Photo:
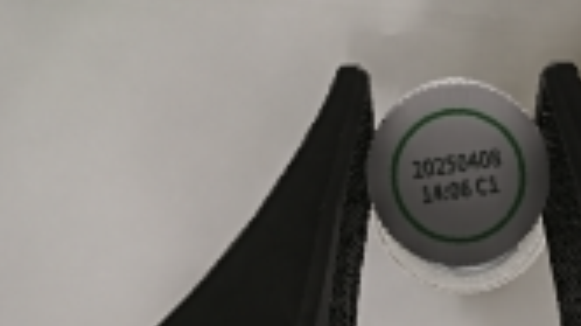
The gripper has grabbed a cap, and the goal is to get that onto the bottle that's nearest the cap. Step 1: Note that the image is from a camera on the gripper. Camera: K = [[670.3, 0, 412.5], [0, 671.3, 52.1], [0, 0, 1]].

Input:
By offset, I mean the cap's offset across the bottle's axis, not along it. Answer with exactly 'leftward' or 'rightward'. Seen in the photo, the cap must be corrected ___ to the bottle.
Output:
rightward

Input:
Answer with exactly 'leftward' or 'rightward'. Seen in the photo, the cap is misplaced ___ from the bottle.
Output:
leftward

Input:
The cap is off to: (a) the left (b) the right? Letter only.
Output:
a

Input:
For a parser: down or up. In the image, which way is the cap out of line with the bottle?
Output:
up

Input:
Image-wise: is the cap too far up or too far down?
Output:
Too far up

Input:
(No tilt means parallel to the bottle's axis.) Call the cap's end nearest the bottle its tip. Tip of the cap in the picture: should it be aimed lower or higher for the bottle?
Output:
lower

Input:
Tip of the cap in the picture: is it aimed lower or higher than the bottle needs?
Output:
higher
